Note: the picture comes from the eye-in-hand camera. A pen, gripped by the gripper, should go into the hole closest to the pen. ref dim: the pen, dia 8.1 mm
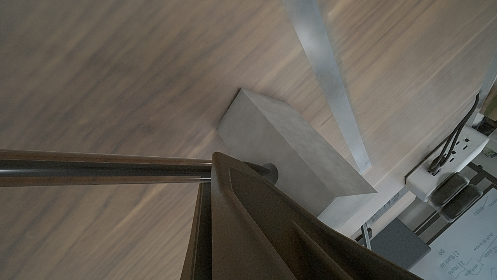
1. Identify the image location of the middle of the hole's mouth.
x=268, y=174
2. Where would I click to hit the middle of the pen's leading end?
x=271, y=171
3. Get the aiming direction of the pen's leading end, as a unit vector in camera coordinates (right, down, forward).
[0.70, 0.09, 0.71]
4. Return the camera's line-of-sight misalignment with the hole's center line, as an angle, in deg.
39 degrees
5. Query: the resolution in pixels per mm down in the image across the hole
2.2
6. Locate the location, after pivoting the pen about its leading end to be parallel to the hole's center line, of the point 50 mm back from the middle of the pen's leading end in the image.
x=173, y=168
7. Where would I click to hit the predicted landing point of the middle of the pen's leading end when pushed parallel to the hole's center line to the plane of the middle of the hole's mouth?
x=272, y=171
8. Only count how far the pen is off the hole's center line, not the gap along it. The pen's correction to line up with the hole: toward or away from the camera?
Away
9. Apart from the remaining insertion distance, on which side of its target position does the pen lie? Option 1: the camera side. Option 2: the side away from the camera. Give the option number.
1
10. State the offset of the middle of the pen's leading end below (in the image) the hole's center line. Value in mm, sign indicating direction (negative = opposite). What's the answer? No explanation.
-2
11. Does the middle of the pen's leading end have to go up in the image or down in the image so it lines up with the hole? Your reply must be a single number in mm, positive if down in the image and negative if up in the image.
2
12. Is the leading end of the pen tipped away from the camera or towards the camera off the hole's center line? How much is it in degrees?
Towards, 1 degree
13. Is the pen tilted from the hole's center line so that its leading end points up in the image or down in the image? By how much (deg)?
Up, 1 degree
